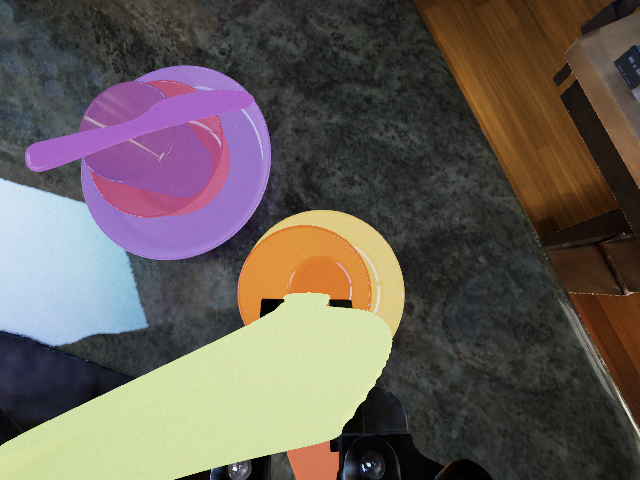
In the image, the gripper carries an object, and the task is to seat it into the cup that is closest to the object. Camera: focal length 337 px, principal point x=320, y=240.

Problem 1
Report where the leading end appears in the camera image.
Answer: x=308, y=295
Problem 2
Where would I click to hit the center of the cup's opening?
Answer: x=302, y=292
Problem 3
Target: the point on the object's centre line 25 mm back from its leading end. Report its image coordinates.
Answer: x=307, y=297
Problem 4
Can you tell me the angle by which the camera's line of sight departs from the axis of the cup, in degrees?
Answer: 10 degrees
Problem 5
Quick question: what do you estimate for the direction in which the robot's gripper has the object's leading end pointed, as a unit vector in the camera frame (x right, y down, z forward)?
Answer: [-0.01, 0.13, 0.99]
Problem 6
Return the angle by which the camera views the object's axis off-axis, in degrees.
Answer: 3 degrees
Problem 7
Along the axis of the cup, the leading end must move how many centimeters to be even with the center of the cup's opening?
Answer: Hard to tell when looking along the axis: probably 0.00 to 1.60 cm. A look from the side would help.
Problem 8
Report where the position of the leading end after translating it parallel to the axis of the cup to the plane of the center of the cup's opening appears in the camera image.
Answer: x=310, y=295
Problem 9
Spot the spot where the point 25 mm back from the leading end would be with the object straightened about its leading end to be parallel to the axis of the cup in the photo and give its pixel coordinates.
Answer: x=300, y=297
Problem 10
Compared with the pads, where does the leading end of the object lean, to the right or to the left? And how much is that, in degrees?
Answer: Right, 3 degrees
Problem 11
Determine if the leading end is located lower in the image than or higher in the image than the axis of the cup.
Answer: Lower
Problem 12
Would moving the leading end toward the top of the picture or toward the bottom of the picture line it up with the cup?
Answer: Up
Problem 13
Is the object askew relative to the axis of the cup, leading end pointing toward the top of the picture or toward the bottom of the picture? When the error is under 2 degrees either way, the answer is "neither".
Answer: neither
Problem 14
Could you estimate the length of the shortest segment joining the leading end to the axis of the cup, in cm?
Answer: 0.48 cm
